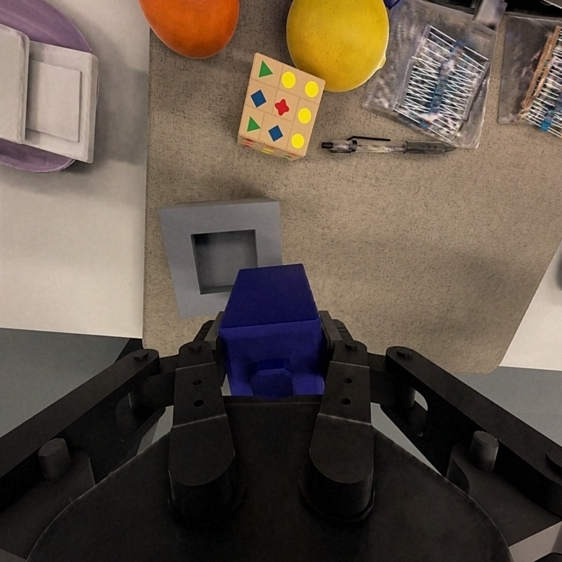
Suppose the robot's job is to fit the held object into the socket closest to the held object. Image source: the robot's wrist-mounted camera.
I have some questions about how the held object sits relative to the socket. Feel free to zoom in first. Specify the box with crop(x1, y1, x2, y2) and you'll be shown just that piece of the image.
crop(150, 190, 390, 430)
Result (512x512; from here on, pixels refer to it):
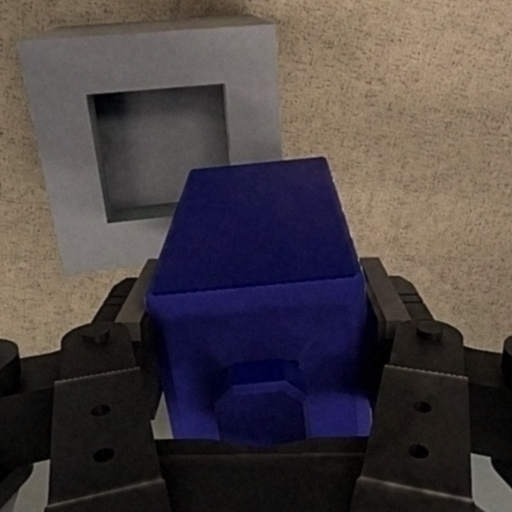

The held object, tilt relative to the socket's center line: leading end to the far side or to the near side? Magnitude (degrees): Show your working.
If it were straight, the held object would be seen about 24° from end-on
It's seen about 24° from end-on
Its tail end leans 24 - 24 = 0°
Final answer: 0 degrees

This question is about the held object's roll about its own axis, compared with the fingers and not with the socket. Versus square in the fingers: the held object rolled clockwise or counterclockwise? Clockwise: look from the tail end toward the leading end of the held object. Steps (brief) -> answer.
Across its leading end, its midline runs from (198, 231) to (330, 218)
Square in the fingers, that would run from (198, 225) to (331, 224)
So it's rolled about 6° counterclockwise
Final answer: Counterclockwise

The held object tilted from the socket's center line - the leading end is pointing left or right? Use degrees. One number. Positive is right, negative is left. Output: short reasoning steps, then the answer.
Leading end at (264, 224)
50 mm back along its center line: (264, 305)
If it were straight, that would be at (292, 299)
The difference has a component of 27.9 px left
At about 3.91 px/mm, that's 27.9 / 3.91 = 7.1 mm
Its tail end leans asin(7.1 / 50) = 8° that way, so its leading end points right
Final answer: +8

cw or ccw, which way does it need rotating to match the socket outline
cw

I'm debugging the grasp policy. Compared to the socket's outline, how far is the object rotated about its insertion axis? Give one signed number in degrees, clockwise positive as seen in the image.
-2°

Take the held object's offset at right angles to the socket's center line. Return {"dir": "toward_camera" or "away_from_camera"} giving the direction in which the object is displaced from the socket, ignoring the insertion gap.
{"dir": "away_from_camera"}

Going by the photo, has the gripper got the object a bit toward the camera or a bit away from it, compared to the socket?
A bit away from the camera, 20.0 mm.
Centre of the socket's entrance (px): (164, 154)
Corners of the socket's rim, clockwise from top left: (85, 94), (225, 82), (236, 209), (106, 223)
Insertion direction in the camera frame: [-0.16, -0.33, 0.93]
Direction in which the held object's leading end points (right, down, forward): [-0.02, -0.36, 0.93]
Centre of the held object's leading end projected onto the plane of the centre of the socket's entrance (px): (252, 190)
